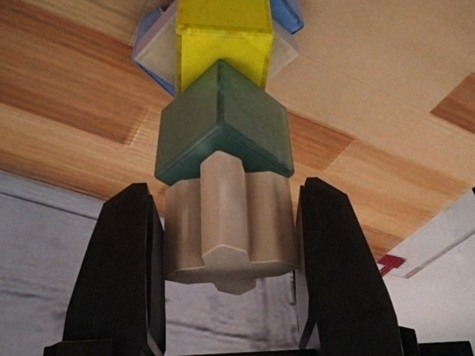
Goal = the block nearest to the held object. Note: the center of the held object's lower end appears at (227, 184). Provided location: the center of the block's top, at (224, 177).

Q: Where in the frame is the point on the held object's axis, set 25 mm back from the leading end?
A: (231, 273)
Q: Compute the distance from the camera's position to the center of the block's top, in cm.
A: 15.0 cm
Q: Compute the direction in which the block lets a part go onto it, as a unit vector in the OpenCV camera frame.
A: [-0.03, -0.74, 0.67]
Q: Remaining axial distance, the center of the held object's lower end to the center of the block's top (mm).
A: 7 mm
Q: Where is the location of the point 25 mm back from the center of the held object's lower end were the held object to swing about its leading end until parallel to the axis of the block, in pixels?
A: (228, 264)
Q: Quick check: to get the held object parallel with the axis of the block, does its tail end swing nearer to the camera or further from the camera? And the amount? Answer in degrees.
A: nearer, 10.9°
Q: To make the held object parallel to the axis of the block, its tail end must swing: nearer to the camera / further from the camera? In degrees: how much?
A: nearer, 10.9°
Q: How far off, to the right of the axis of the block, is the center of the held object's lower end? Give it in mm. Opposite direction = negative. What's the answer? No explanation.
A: 1
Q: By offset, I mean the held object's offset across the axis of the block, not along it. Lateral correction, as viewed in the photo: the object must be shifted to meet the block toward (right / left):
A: Left
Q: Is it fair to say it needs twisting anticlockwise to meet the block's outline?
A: No
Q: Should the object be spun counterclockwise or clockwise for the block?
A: Clockwise
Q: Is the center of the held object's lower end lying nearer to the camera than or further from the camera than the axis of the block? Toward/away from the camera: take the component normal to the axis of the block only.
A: nearer
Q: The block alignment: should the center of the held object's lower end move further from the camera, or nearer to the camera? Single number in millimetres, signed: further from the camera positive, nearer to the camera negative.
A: 5
